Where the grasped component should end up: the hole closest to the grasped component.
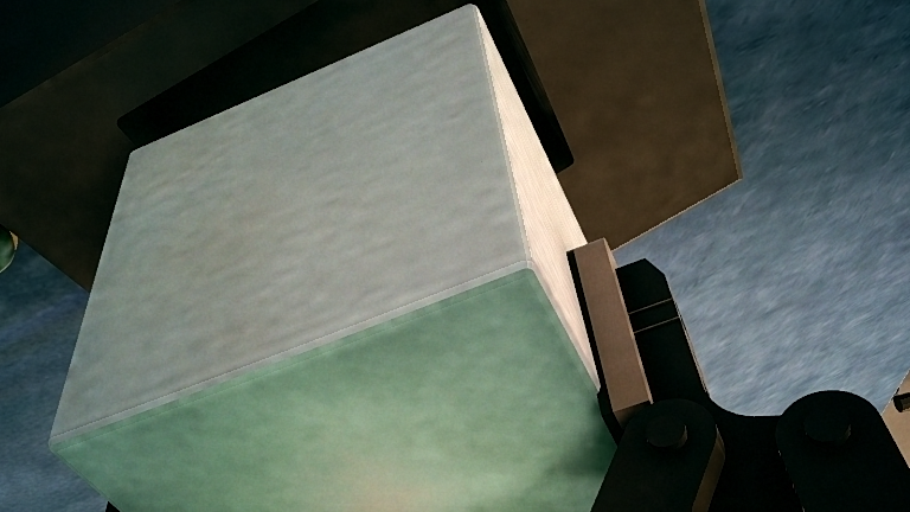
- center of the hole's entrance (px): [373, 146]
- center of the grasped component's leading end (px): [381, 220]
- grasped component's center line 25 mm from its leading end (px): [383, 304]
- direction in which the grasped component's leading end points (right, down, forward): [-0.07, -0.64, 0.77]
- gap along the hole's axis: 20 mm
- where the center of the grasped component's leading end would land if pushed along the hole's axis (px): [352, 156]

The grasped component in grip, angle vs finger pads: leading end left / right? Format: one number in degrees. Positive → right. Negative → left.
-0.3

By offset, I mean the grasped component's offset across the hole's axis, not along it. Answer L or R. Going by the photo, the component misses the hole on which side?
L

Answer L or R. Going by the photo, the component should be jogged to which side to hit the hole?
R

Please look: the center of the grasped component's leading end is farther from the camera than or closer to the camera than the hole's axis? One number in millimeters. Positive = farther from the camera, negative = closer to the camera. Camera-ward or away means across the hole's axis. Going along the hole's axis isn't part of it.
0

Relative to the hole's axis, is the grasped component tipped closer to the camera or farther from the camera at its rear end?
closer

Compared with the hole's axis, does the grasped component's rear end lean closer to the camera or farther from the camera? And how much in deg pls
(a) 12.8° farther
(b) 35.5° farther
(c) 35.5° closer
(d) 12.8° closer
d

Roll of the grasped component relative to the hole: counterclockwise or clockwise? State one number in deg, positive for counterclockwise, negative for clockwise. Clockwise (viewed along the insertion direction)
0.0

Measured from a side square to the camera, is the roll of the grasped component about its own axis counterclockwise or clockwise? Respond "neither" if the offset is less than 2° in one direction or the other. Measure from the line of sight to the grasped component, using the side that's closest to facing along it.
counterclockwise
